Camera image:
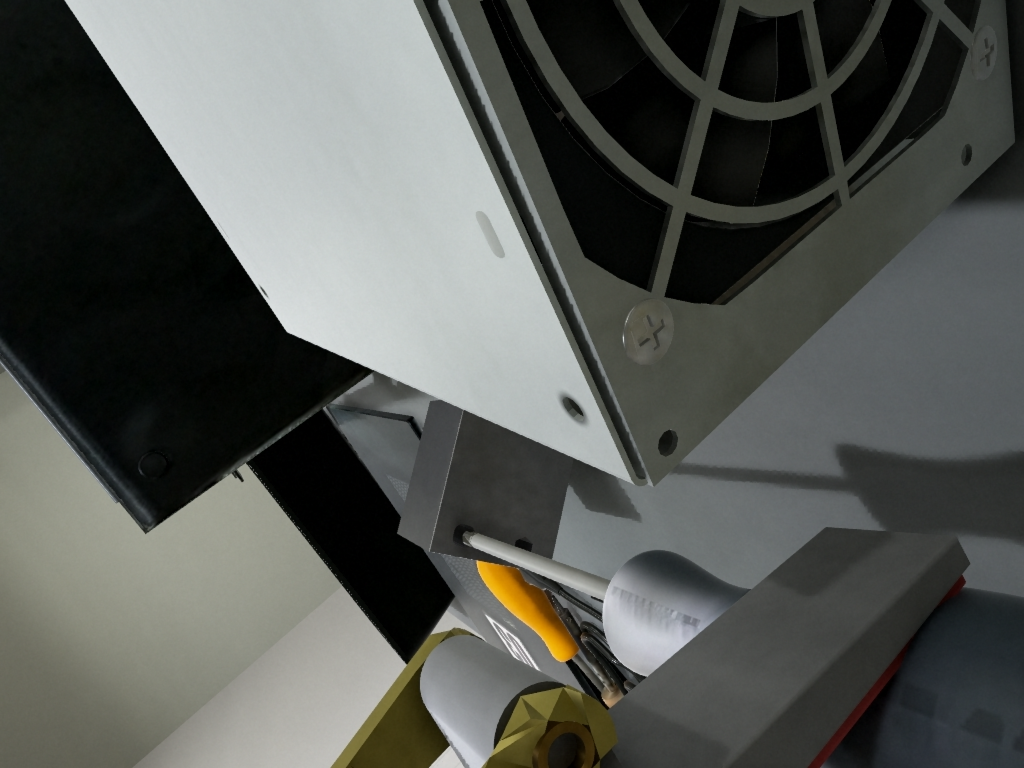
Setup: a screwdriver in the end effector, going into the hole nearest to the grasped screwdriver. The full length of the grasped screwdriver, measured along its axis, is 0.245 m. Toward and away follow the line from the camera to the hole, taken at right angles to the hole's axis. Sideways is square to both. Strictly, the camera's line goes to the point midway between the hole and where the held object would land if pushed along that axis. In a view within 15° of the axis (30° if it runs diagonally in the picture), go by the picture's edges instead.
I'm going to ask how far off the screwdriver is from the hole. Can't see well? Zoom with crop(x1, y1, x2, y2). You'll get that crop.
crop(400, 480, 500, 580)
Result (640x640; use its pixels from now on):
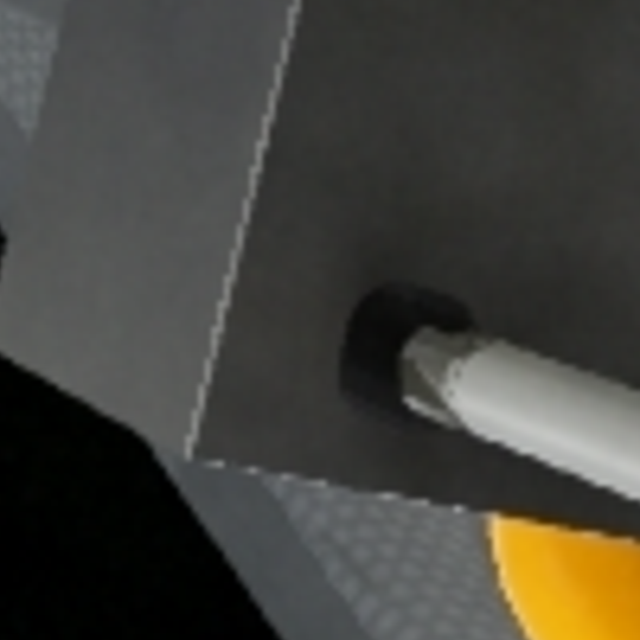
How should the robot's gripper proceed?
It's lined up and straight, so slide it straight in.
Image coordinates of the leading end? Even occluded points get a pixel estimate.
(413, 357)
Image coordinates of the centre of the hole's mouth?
(408, 358)
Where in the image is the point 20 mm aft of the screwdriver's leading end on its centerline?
(534, 404)
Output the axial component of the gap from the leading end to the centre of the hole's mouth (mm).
1.3 mm
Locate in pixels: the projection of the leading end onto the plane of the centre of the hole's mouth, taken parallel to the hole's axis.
(406, 354)
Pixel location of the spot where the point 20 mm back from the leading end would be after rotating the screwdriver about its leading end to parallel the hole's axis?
(528, 407)
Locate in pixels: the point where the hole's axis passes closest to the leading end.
(415, 361)
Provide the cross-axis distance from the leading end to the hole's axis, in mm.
0.2 mm
